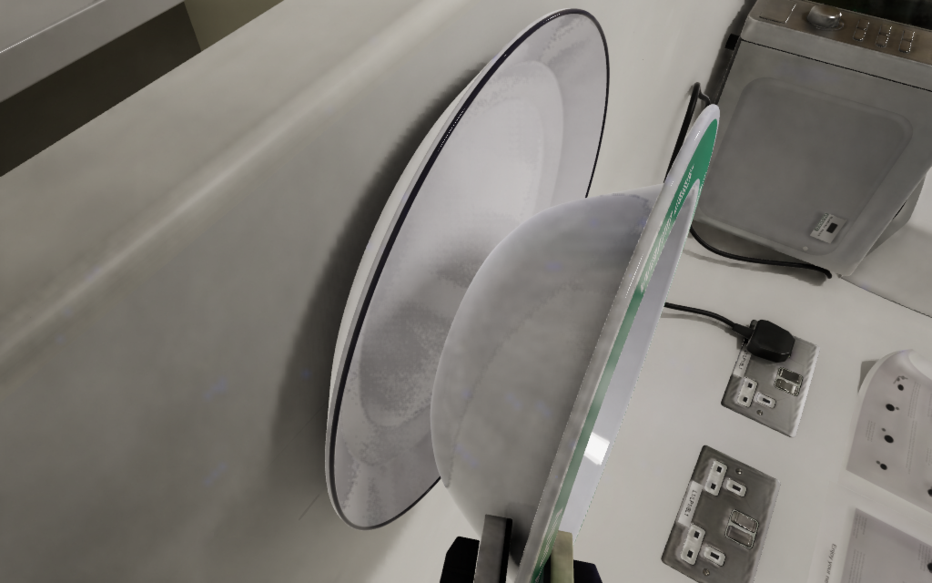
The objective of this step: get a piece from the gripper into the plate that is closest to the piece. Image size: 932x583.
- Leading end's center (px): [485, 338]
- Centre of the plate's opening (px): [499, 287]
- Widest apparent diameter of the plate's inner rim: 556 px
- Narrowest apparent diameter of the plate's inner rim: 164 px
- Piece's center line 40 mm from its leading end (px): [604, 385]
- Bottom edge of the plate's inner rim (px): [390, 520]
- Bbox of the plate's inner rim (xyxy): [335, 14, 607, 527]
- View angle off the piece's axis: 73.9°
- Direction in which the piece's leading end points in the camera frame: [-0.89, -0.32, 0.33]
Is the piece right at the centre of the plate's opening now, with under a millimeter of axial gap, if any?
No
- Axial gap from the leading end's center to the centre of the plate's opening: 12 mm
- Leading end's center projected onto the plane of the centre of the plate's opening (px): [453, 323]
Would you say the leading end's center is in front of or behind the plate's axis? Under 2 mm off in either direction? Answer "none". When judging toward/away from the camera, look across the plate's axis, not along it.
In front
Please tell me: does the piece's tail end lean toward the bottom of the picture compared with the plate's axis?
No
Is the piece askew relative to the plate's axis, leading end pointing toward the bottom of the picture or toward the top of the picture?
Down
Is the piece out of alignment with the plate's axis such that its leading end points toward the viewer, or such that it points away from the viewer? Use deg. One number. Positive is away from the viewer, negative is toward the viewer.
+1.1
